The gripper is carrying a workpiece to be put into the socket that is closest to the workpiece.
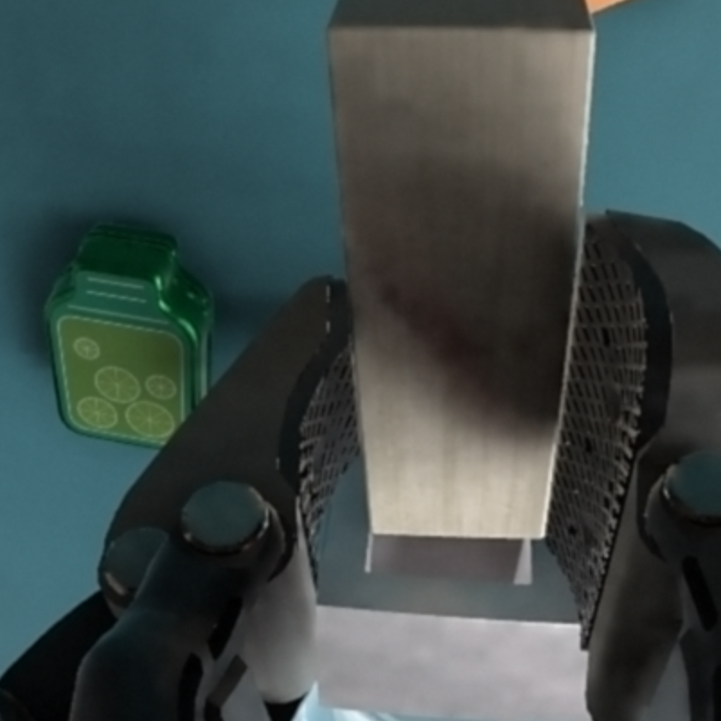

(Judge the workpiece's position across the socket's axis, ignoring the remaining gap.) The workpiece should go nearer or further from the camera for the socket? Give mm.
Further, 1.6 mm.
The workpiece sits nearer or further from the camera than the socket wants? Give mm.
Nearer, 1.6 mm.
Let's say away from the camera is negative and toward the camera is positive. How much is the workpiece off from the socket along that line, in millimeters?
+1.6 mm
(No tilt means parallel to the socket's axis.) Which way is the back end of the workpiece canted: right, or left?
It's canted left.
